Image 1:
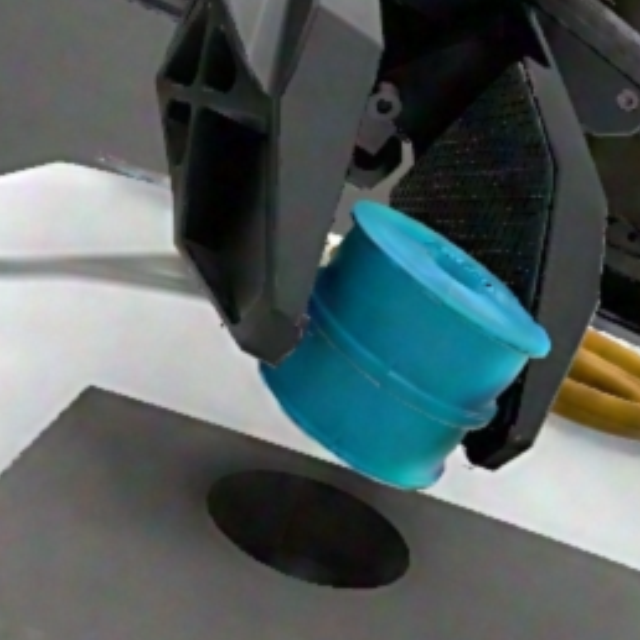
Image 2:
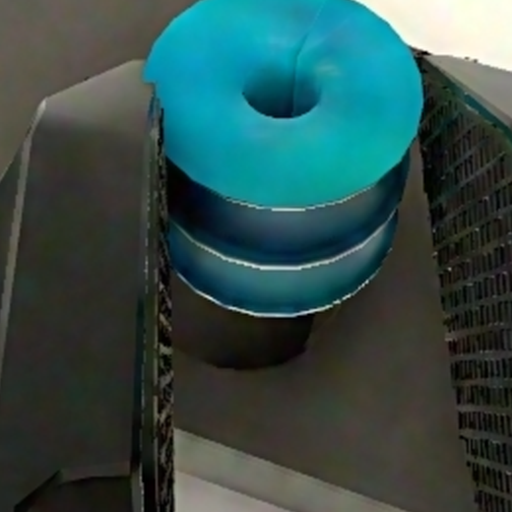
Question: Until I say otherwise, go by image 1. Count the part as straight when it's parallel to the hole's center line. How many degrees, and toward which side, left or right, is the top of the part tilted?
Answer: 16 degrees, right
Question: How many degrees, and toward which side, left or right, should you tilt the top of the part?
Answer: 16 degrees, left
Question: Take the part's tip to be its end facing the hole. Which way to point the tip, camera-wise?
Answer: Toward the camera.
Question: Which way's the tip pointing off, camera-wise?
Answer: Away from the camera.
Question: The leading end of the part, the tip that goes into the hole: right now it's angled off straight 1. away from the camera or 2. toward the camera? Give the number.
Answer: 1
